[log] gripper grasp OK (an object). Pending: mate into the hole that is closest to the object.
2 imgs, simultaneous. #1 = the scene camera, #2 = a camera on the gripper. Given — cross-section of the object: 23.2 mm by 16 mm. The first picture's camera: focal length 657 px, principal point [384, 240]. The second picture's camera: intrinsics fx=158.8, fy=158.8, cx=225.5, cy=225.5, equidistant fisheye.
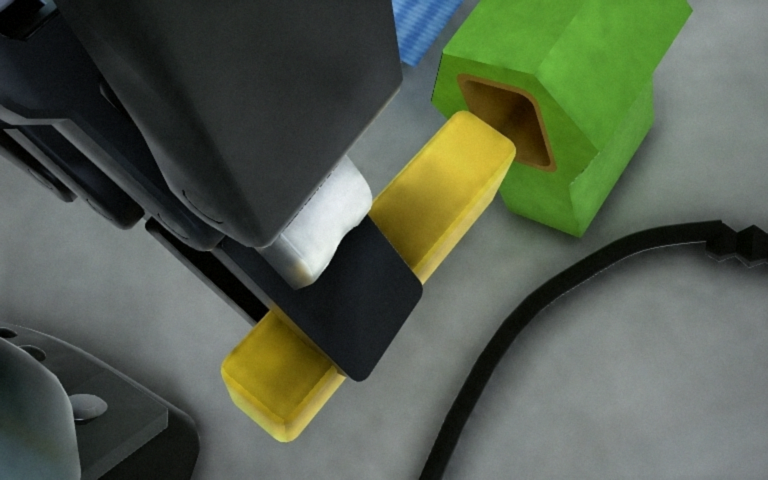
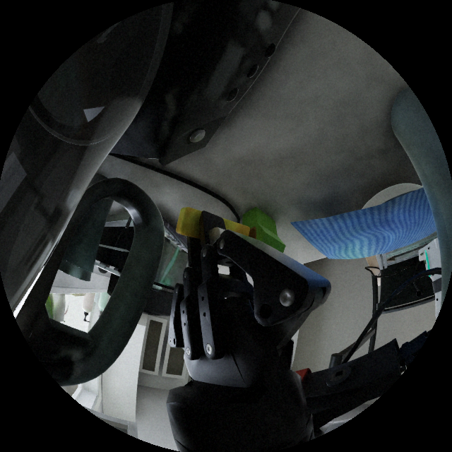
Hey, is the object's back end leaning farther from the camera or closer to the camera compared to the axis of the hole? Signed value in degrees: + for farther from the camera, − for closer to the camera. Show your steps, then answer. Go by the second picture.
If it were straight, the object would be seen about 52° from end-on
It's seen about 47° from end-on
Its back end leans 52 - 47 = 5° closer to the camera, so its leading end points farther from the camera
So: -5
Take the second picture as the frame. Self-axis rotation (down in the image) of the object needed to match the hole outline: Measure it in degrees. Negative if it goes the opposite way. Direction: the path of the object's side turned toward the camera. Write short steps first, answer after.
Across its leading end, its midline runs from [242, 247] to [246, 227]
Matched to the hole, that would run from [245, 246] to [243, 227]
So it's rolled about 27° down in the image
So: -27
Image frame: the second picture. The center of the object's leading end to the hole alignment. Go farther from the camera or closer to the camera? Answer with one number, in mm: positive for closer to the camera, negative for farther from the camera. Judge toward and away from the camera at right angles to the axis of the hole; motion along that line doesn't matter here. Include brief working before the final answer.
The second picture: leading end at [244, 236], hole at [249, 239]
The first picture: leading end at [480, 151], hole at [507, 124]
Let g be the gap along the axis, d the offset away from the second picture's camera, and s the offset downward in the second picture
s ≈ -0.1 mm
In the second picture it looks 6.1 mm out along the axis: 0.76 g + 0.64 d = 6.1
In the first picture it looks -1.5 mm across the axis (right is positive): 0.99 d + 0.11 s = -1.5
Solving: g = 9.3 mm, d = -1.5 mm
So: -1.5
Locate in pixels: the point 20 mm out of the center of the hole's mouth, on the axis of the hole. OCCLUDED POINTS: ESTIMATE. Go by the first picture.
[460, 192]
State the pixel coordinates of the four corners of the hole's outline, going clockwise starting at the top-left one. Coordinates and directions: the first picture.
[459, 77], [531, 95], [552, 169], [488, 148]
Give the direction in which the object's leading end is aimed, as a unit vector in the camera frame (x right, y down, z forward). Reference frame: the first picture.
[0.61, -0.68, 0.41]
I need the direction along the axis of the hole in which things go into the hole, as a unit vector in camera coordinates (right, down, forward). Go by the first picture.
[0.57, -0.79, 0.24]
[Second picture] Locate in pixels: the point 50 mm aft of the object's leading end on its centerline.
[204, 226]
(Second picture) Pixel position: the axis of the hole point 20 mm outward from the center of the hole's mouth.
[236, 232]
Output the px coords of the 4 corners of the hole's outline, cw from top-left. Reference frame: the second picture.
[243, 233], [255, 227], [255, 247], [243, 252]
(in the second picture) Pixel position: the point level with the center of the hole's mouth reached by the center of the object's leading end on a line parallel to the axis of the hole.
[250, 240]
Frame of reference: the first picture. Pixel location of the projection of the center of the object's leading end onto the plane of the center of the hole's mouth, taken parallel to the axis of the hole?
[502, 121]
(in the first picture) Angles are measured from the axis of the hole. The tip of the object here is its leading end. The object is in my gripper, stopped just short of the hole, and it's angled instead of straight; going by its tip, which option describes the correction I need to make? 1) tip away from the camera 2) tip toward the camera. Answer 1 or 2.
2
